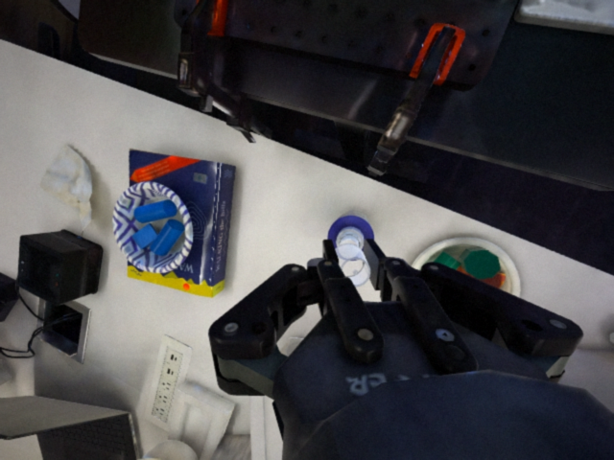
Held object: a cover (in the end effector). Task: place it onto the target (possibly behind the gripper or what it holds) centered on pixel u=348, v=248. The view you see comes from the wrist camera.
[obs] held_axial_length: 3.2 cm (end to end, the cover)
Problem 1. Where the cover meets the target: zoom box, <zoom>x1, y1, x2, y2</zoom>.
<zoom>300, 210, 400, 310</zoom>
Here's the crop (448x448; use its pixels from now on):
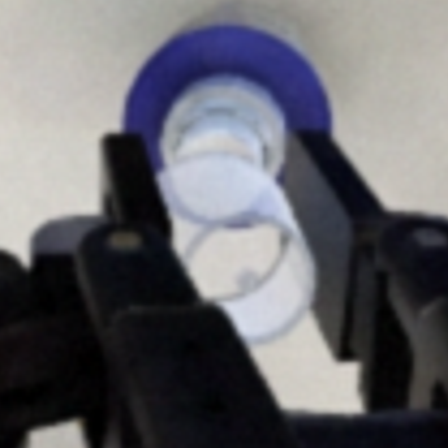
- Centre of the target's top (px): (216, 175)
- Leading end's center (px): (212, 227)
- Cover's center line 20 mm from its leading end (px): (232, 258)
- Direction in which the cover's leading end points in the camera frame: [0.02, -0.10, 0.99]

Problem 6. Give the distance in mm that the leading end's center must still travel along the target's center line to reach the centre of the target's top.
Unclear from nearly end-on: about 22 to 44 mm. A side view would help.
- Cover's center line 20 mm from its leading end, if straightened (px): (206, 262)
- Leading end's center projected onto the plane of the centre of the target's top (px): (218, 189)

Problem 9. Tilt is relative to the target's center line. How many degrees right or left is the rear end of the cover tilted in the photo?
11° right.

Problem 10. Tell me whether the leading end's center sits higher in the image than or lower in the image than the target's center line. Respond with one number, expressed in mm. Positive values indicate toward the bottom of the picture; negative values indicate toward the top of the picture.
2.7

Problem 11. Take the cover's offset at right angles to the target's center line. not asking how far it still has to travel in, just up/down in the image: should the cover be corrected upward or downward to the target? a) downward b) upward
b
